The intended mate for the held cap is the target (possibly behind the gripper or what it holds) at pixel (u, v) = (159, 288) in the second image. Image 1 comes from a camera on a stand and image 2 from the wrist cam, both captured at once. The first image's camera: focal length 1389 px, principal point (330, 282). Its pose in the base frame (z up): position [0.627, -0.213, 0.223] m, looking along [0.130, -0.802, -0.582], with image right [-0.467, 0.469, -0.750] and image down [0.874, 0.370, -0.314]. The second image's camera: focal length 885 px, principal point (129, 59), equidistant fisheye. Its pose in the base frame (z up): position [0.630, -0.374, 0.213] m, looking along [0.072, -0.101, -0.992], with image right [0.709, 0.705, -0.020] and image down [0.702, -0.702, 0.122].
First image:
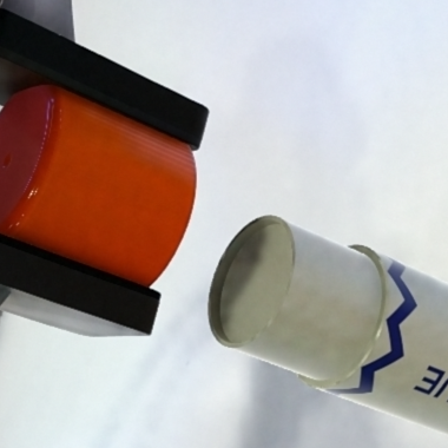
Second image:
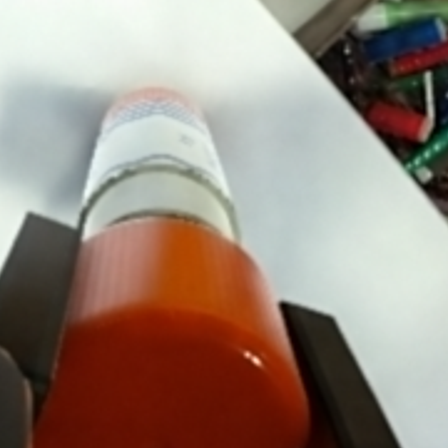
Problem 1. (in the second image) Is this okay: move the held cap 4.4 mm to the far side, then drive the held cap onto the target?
Yes. It's already straight, so go ahead.
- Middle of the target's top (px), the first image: (250, 280)
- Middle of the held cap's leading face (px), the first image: (146, 218)
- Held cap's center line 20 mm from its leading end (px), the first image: (33, 172)
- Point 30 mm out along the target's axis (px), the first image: (98, 219)
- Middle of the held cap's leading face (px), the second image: (157, 332)
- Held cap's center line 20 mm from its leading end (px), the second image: (158, 423)
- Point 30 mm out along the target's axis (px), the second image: (162, 391)
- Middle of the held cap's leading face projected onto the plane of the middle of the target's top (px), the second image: (155, 259)
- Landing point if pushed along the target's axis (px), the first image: (266, 268)

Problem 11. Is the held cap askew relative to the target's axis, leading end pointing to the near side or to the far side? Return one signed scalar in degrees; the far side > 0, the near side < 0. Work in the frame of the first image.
0
